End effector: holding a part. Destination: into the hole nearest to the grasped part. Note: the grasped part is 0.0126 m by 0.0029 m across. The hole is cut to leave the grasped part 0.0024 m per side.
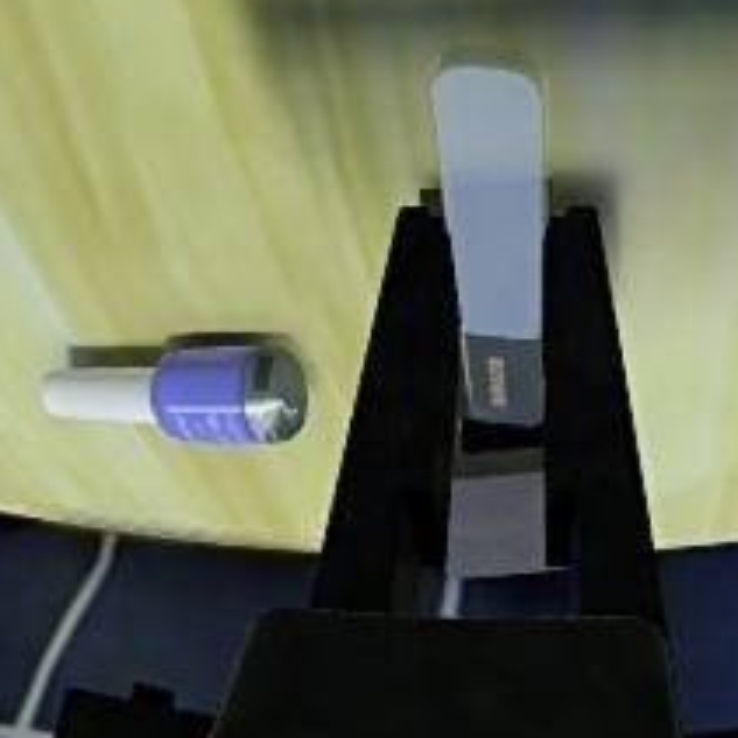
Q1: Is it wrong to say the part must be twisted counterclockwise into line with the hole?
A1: No
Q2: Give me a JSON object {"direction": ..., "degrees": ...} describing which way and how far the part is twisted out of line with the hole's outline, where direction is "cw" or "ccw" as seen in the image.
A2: {"direction": "cw", "degrees": 12}
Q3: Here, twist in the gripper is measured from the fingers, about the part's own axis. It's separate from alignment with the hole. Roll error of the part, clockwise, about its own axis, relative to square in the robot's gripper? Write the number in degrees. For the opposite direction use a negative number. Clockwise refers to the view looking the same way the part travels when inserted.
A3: +7
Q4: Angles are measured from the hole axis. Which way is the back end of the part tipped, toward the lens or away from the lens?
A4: Toward the lens
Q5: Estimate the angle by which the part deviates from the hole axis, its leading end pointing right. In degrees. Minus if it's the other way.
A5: -1
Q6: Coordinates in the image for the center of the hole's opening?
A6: [509, 432]
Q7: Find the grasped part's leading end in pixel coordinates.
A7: [506, 416]
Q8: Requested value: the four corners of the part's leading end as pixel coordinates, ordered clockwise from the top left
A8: [473, 406], [542, 413], [540, 427], [471, 420]
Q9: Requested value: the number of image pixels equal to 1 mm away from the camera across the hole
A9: 4.5
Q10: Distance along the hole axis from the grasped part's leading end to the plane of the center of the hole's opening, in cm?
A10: 0.51 cm
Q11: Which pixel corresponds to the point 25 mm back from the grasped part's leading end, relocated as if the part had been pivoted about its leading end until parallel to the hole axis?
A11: [498, 333]
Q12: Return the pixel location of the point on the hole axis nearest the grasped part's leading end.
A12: [507, 417]
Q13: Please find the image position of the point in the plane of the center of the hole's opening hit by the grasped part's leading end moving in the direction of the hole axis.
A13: [508, 431]
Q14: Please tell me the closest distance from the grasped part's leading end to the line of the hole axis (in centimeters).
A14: 0.03
